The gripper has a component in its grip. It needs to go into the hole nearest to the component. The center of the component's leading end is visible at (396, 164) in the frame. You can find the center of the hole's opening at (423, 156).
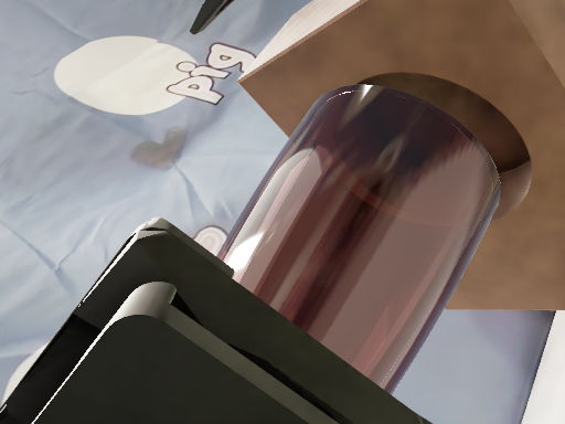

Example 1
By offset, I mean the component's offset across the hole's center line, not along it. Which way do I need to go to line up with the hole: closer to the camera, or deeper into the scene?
Deeper into the scene.
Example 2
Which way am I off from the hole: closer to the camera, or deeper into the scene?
Closer to the camera.
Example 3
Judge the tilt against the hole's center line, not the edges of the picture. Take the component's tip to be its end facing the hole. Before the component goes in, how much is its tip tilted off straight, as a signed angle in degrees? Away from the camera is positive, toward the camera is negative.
-4°
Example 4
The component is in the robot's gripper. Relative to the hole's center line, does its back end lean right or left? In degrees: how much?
1 degree left
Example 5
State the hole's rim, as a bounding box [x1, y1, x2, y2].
[332, 72, 531, 224]
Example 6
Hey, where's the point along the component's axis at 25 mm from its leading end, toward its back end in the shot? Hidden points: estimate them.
(366, 215)
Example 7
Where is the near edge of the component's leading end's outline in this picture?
(428, 101)
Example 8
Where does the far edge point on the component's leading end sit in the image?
(373, 209)
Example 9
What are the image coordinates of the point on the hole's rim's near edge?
(464, 87)
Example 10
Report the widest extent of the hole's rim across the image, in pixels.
210
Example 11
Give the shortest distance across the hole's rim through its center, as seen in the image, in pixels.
138
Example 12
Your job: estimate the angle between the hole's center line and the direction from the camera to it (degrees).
49
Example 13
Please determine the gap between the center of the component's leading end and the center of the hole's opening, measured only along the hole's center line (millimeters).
12.5
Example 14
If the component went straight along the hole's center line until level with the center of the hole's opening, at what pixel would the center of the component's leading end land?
(409, 141)
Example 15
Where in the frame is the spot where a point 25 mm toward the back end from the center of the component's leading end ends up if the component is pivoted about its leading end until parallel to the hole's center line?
(368, 214)
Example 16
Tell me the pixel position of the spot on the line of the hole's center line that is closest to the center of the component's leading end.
(411, 179)
